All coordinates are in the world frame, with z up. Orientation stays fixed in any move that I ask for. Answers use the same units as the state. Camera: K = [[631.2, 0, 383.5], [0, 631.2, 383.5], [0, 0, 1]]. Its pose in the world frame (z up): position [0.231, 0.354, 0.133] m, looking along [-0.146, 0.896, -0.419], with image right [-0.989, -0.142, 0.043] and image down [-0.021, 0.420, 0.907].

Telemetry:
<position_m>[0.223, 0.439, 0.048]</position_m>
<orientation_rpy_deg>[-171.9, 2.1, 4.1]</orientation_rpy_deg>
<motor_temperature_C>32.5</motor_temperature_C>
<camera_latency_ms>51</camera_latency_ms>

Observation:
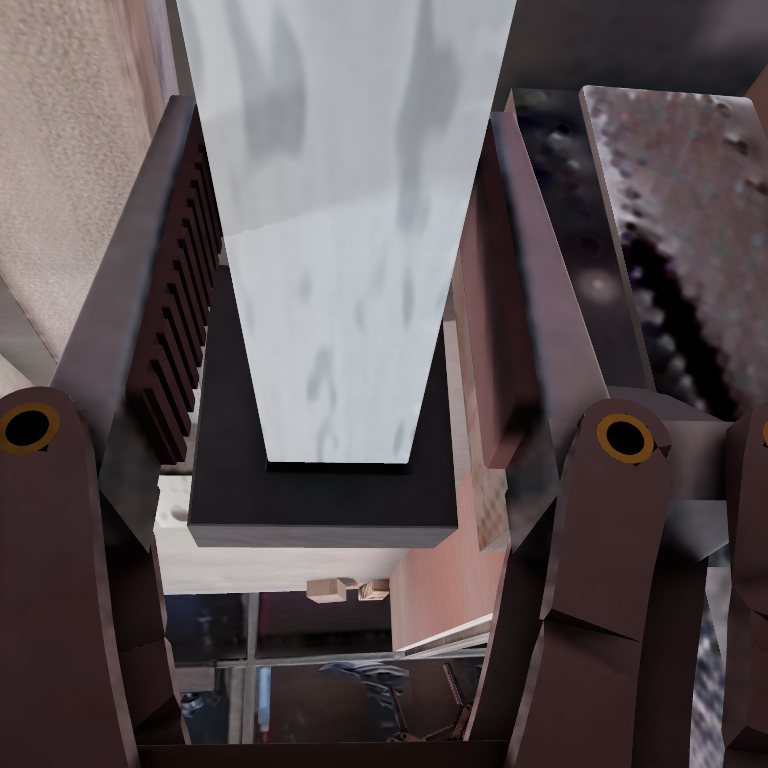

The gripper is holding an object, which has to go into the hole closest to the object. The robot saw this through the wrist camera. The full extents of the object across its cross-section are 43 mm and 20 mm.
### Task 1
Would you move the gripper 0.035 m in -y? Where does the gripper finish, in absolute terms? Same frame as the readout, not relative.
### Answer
[0.223, 0.404, 0.048]

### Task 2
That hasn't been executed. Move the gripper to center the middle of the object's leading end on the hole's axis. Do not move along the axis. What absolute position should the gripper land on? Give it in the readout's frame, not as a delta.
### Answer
[0.222, 0.439, 0.048]
